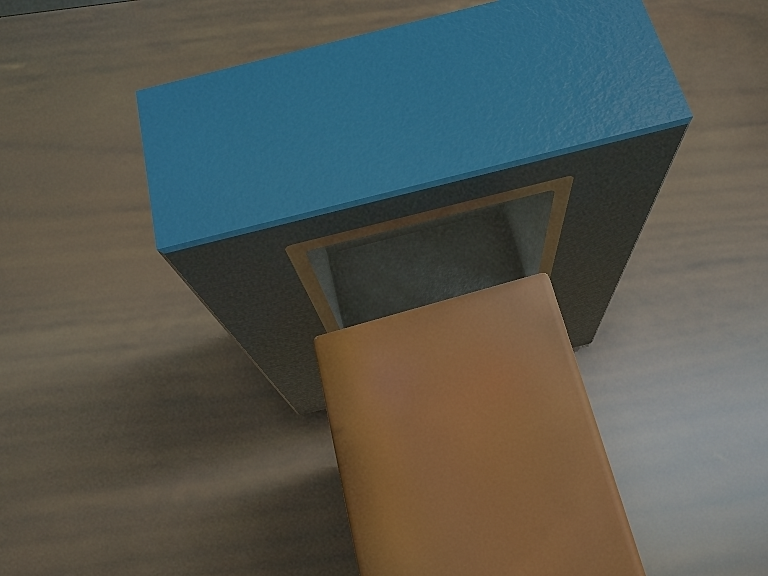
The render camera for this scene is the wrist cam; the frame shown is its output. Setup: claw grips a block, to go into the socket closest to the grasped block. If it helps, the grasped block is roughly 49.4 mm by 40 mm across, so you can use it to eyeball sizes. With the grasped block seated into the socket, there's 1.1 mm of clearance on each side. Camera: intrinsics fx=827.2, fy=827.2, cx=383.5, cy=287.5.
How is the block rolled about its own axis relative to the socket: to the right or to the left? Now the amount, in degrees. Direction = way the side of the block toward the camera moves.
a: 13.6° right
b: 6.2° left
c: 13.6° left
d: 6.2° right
b
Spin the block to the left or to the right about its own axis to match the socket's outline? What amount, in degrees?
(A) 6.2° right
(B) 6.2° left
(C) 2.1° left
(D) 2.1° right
A
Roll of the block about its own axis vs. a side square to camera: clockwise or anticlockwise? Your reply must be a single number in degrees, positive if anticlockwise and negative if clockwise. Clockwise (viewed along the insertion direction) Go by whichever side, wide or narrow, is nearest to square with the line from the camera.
3.2
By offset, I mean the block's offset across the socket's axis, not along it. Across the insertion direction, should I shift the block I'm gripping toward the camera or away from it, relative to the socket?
I should shift it toward the camera.
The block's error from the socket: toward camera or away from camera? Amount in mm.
Away from camera, 3 mm.
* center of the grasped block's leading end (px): (446, 343)
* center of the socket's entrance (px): (435, 279)
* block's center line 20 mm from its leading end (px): (473, 446)
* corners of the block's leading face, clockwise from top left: (310, 335), (546, 268), (551, 350), (373, 398)
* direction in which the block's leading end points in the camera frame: [-0.22, -0.90, 0.38]
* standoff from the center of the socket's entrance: 12 mm
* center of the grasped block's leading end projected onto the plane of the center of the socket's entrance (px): (430, 286)
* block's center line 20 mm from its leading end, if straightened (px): (474, 446)
